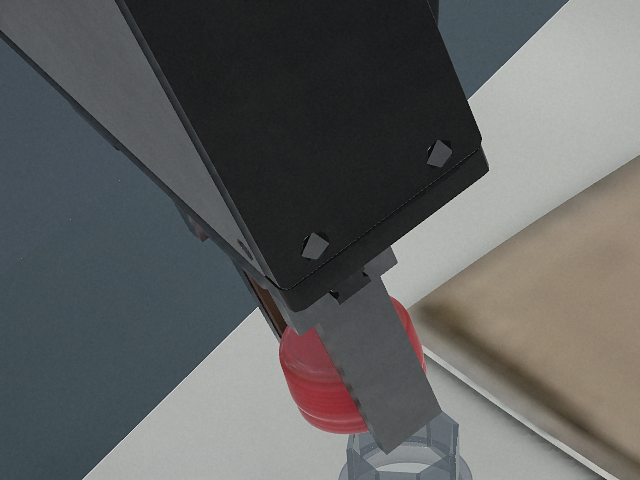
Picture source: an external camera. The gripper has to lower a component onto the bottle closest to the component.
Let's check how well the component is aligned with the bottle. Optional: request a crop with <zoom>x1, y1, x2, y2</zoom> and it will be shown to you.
<zoom>180, 150, 510, 480</zoom>
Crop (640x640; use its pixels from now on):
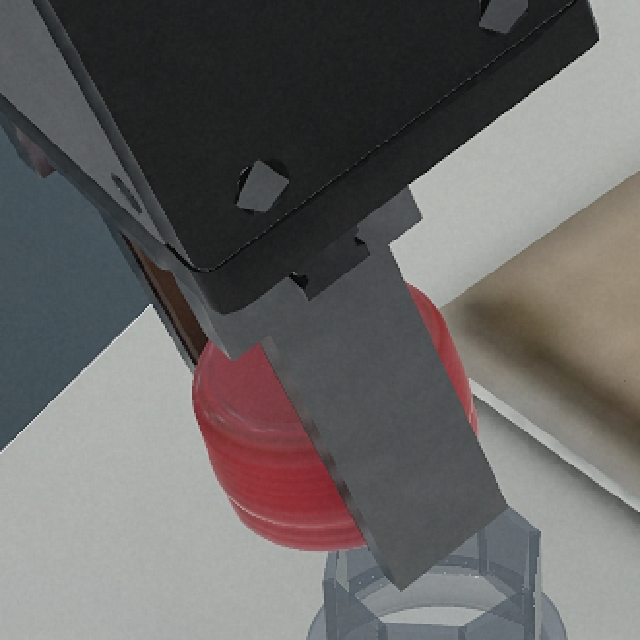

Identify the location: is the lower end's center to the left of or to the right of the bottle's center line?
left

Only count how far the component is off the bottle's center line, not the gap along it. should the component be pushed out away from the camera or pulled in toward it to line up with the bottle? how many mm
pulled in toward the camera, 11.9 mm

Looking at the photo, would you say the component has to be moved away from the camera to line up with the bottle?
No

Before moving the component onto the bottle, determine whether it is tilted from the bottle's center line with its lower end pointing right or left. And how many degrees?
12° right

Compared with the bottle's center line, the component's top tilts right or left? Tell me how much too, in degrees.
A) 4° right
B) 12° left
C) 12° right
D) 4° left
B

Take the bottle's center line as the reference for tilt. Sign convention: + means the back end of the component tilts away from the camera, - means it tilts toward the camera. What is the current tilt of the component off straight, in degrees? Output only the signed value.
-2

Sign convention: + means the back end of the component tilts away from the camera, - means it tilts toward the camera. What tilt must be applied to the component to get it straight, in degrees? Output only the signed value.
+2
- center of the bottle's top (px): (431, 557)
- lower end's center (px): (352, 454)
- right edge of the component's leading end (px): (479, 428)
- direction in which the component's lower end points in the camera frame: [0.27, 0.73, 0.62]
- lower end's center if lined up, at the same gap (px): (430, 520)
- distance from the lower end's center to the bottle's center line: 14.9 mm
